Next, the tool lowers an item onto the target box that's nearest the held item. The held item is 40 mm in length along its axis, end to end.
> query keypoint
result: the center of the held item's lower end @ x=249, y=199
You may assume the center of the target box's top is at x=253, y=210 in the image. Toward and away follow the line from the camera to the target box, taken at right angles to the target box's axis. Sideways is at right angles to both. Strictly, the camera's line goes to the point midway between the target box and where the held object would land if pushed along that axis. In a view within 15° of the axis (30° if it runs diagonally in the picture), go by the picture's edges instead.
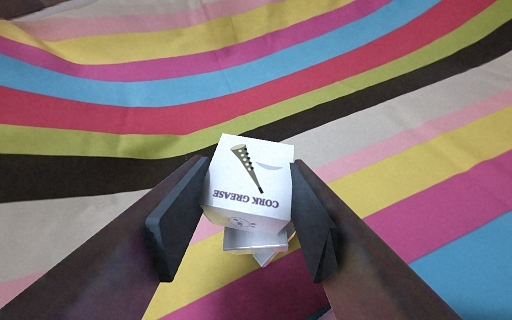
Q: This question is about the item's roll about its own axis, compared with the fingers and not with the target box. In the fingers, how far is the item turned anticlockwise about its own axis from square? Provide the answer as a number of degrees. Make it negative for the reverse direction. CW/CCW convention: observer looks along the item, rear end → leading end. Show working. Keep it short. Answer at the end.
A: Across its leading end, its midline runs from x=220, y=194 to x=277, y=205
Square in the fingers, that would run from x=219, y=198 to x=277, y=200
So it's rolled about 9° clockwise
Final answer: -9
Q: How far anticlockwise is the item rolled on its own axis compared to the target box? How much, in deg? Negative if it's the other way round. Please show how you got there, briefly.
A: Across its leading end, its midline runs from x=220, y=194 to x=277, y=205
Matched to the target box, that would run from x=219, y=200 to x=277, y=198
So it's rolled about 13° clockwise
Final answer: -13
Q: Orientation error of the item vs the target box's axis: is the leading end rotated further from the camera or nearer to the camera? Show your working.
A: Leading end at x=249, y=199
30 mm back along its center line: x=250, y=178
If it were straight, that would be at x=239, y=178
The difference has a component of 4.3 px nearer to the camera
At about 1.67 px/mm, that's 4.3 / 1.67 = 2.6 mm
Its rear end leans asin(2.6 / 30) = 5° that way, so its leading end points further from the camera
Final answer: further
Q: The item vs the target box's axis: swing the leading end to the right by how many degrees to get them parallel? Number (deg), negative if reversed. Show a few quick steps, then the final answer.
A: Leading end at x=249, y=199
30 mm back along its center line: x=250, y=178
If it were straight, that would be at x=239, y=178
The difference has a component of 10.0 px to the right
At about 1.94 px/mm, that's 10.0 / 1.94 = 5.2 mm
Its rear end leans asin(5.2 / 30) = 10° that way, so its leading end points to the left
Final answer: +10
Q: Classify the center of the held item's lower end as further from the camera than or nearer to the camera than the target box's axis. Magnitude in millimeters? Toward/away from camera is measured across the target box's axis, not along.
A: 6.7 mm further
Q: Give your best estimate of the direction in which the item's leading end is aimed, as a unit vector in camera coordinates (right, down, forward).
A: [-0.06, 0.57, 0.82]
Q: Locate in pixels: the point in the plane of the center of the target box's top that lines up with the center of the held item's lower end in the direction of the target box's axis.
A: x=250, y=201
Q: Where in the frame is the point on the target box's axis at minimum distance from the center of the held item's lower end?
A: x=252, y=208
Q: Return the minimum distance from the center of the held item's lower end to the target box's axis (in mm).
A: 6.7
